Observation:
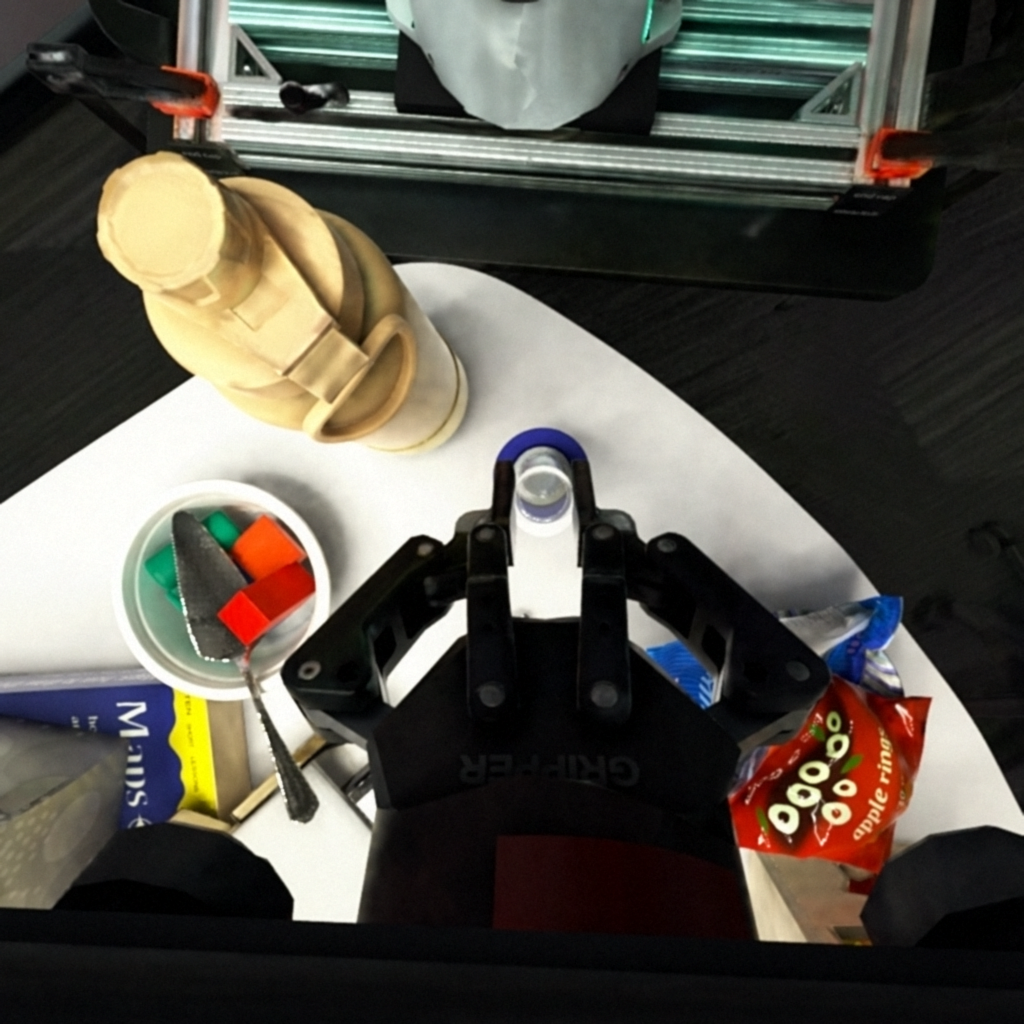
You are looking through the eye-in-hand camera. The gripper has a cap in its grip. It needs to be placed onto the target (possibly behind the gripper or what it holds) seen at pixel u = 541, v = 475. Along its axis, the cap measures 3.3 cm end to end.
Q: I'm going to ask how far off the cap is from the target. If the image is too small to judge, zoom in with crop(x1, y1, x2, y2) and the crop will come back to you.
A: crop(460, 400, 620, 560)
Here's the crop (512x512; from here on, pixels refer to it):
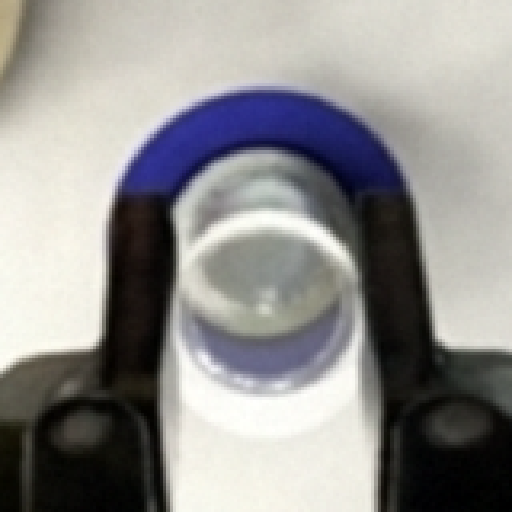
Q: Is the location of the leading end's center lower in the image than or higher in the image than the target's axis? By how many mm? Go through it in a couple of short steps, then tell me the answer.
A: Leading end at (267, 331), target at (262, 242)
Gap along the axis ≈ 4.2 mm
Pushed straight on, it lands at (266, 330)
Its miss has a component of 88.0 px toward the bottom of the picture
Scale that way ≈ 7.61 px/mm
Offset = 88.0 / 7.61 = 11.6 mm
Answer: 11.6 mm lower
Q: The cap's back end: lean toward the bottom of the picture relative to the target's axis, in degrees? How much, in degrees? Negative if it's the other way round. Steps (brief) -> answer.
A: Leading end at (267, 331)
30 mm back along its center line: (266, 304)
If it were straight, that would be at (270, 344)
The difference has a component of 39.4 px toward the top of the picture
At about 8.95 px/mm, that's 39.4 / 8.95 = 4.4 mm
Its back end leans asin(4.4 / 30) = 8° that way, so its leading end points toward the bottom of the picture
Answer: -8
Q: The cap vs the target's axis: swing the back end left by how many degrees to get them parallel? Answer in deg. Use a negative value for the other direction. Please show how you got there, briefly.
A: Leading end at (267, 331)
30 mm back along its center line: (266, 304)
If it were straight, that would be at (270, 344)
The difference has a component of 3.9 px left
At about 8.97 px/mm, that's 3.9 / 8.97 = 0.4 mm
Its back end leans asin(0.4 / 30) = 1° that way, so its leading end points right
Answer: -1
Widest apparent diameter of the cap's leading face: 213 px
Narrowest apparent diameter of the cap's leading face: 210 px
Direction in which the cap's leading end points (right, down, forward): [0.06, 0.09, 0.99]
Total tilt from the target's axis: 8 deg
